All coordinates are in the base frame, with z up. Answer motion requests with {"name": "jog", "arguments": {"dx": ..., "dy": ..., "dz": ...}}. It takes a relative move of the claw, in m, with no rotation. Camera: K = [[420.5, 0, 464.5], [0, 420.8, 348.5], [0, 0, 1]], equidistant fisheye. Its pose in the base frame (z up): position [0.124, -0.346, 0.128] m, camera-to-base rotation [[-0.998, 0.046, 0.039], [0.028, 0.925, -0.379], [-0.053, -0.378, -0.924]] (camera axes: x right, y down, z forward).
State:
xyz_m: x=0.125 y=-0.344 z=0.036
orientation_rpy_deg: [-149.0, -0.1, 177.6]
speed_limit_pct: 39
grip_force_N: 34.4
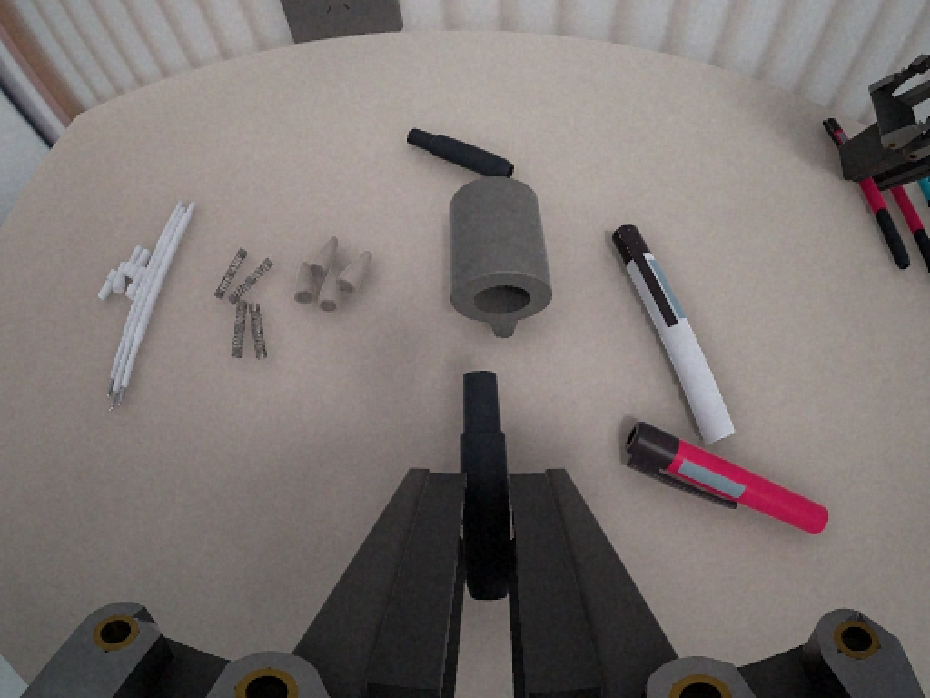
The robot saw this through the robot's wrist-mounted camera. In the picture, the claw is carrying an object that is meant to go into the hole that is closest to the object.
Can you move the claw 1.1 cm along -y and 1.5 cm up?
{"name": "jog", "arguments": {"dx": 0.000, "dy": -0.011, "dz": 0.015}}
